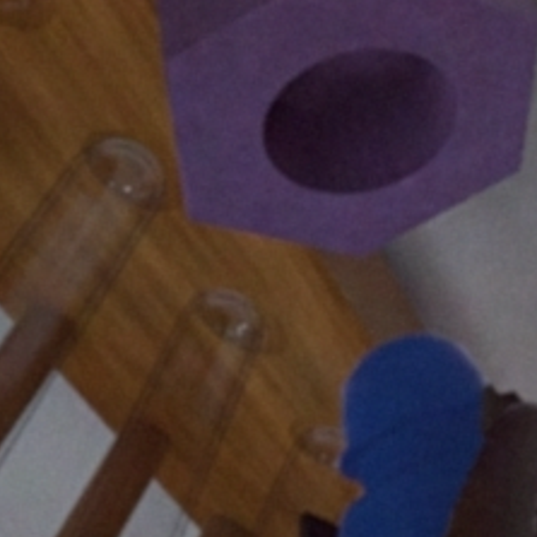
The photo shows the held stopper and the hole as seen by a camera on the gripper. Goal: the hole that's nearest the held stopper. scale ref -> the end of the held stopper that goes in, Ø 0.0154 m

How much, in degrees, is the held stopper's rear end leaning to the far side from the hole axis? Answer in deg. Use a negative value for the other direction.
12.0
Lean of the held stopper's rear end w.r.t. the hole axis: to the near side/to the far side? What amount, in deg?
far side, 12.0 degrees
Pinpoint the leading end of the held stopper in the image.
(398, 355)
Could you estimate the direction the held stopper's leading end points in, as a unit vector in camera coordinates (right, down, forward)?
[-0.33, -0.78, 0.54]
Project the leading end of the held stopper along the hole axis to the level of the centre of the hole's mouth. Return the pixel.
(340, 132)
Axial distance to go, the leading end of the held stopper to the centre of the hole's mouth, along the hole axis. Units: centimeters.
2.44 cm
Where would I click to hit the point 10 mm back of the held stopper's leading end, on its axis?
(441, 485)
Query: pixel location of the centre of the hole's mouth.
(362, 125)
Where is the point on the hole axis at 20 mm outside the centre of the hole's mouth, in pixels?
(411, 300)
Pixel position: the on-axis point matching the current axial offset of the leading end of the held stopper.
(425, 346)
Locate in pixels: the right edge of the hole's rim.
(457, 99)
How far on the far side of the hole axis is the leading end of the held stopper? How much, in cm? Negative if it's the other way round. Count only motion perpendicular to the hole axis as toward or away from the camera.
0.01
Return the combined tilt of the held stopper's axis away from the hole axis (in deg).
12.5 degrees
